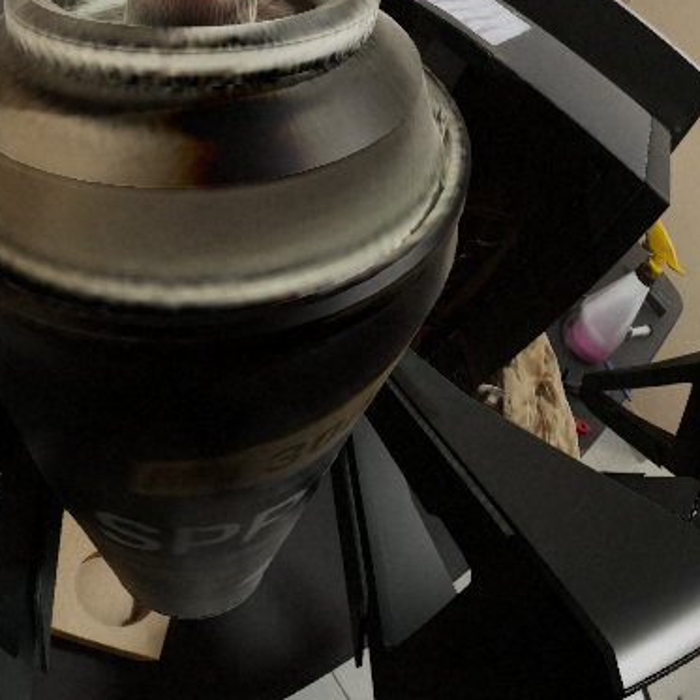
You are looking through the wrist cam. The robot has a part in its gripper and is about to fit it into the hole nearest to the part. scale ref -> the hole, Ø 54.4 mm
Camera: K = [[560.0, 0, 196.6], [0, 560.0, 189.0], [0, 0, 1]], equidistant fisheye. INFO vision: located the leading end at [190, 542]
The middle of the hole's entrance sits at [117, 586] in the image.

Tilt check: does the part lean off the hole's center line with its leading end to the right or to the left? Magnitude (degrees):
right, 17 deg

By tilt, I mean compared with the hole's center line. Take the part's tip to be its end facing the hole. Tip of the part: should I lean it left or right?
Left.

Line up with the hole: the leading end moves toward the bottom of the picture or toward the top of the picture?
up

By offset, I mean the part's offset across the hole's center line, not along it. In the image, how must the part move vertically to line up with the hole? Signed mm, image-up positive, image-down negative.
+12.3 mm

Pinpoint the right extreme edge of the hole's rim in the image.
[159, 590]

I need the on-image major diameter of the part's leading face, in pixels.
161 px

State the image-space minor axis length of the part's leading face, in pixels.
149 px

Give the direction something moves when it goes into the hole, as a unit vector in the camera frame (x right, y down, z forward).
[-0.31, 0.73, 0.62]

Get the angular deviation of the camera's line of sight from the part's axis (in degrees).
13 deg

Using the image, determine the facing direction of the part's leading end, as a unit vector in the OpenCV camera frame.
[-0.01, 0.75, 0.66]

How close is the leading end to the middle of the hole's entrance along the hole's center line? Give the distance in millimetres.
Hard to tell when looking along the axis: roughly 174 to 213 mm. A look from the side would settle it.

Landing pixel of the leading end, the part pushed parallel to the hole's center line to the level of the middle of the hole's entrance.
[98, 602]
